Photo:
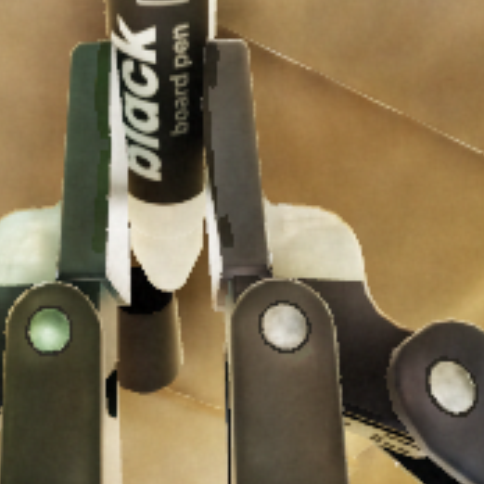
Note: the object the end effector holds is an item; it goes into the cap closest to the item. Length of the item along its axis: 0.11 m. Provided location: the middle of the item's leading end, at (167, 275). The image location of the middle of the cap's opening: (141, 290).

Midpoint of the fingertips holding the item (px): (160, 71)
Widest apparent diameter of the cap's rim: 65 px
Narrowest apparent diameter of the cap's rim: 49 px
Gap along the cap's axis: 8.2 mm
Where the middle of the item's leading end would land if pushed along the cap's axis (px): (168, 302)
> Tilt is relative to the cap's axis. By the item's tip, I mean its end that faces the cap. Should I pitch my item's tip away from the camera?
No.
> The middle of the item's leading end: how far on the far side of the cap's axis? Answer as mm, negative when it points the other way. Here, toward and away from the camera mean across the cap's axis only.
-3.6
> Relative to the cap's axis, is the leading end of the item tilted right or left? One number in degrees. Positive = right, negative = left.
1
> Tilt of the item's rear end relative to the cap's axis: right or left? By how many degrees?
1 degree left
